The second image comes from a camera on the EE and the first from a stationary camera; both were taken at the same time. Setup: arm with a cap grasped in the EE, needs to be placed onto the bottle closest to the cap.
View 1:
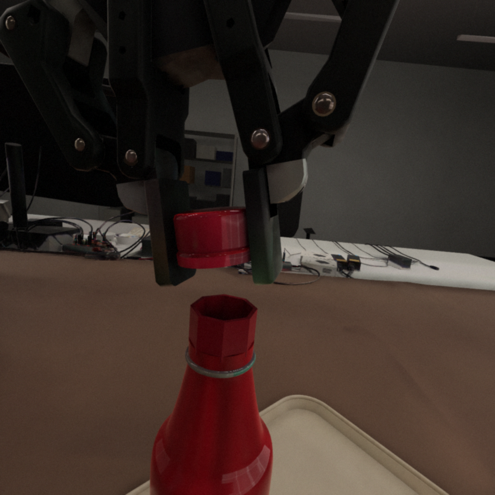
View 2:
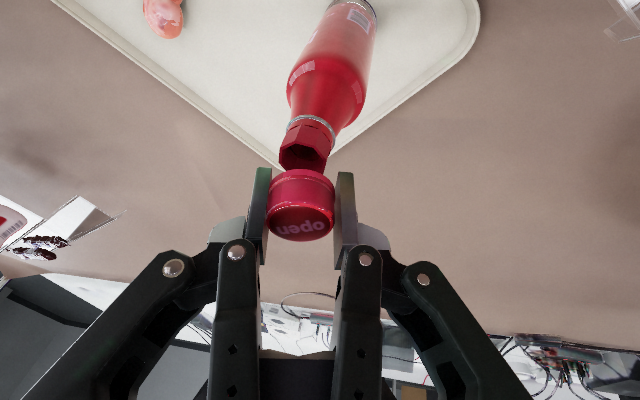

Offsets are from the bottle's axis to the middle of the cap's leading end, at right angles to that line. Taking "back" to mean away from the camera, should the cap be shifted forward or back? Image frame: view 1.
forward
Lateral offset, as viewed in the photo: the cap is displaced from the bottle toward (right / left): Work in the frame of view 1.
Left
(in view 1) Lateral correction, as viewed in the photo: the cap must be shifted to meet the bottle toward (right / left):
Right
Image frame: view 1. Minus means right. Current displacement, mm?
3 mm
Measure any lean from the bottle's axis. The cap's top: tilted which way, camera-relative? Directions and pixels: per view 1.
Away from the camera.
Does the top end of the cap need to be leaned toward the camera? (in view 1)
Yes
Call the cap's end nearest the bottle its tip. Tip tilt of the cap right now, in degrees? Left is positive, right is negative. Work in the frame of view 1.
-10°
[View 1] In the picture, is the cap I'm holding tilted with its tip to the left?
No
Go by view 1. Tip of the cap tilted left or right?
Right
